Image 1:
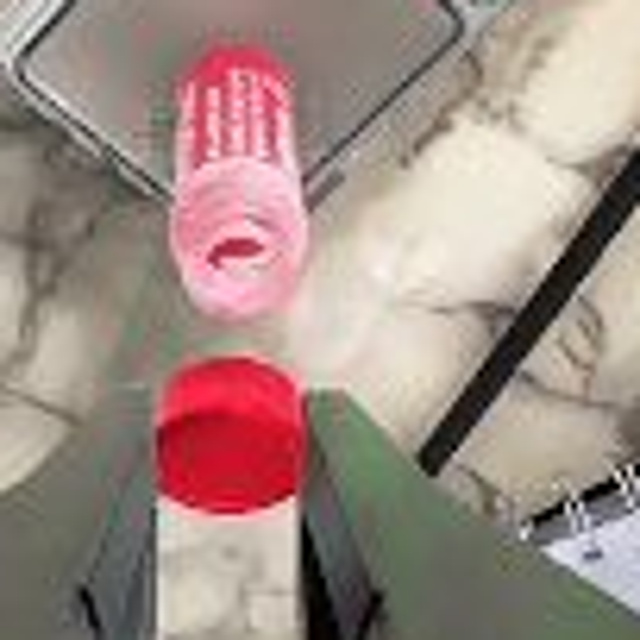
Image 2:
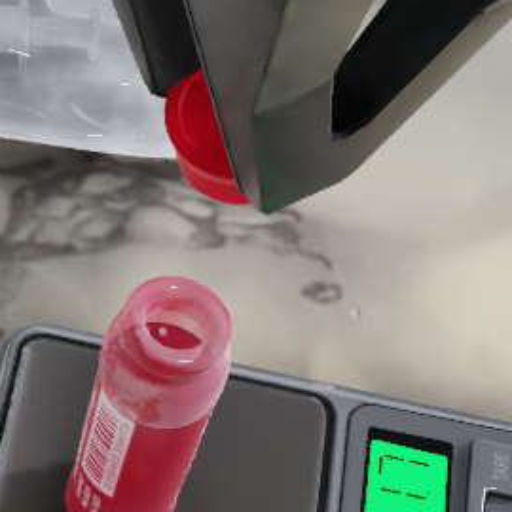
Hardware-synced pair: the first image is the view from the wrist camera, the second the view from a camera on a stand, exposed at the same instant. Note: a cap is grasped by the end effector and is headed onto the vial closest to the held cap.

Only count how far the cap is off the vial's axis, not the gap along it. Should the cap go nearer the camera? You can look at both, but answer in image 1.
No

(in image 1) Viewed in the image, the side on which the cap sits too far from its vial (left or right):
Left

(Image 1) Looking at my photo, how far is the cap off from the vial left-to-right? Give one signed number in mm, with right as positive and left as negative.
-1.6 mm

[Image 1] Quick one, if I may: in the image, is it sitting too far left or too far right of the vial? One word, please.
left

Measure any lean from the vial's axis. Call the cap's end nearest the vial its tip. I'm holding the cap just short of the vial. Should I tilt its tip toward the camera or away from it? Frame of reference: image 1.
Away from the camera.
